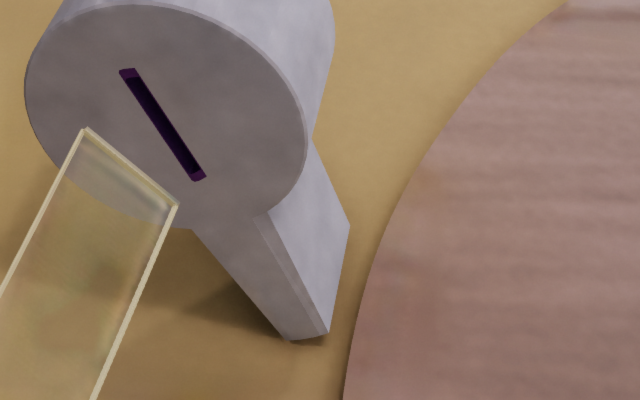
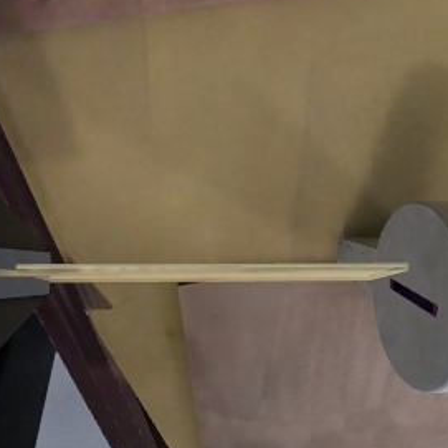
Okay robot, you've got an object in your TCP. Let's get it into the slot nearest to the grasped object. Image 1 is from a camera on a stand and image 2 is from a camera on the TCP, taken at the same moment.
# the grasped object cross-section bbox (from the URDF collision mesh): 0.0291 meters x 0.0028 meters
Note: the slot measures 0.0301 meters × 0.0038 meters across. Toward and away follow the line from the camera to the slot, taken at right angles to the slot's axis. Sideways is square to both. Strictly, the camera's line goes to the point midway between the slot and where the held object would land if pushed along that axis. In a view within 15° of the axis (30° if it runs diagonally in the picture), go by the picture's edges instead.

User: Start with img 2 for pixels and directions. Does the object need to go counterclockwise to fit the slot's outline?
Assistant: No
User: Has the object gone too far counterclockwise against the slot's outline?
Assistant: Yes
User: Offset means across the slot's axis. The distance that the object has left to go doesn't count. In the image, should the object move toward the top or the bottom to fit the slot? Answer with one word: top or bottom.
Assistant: bottom
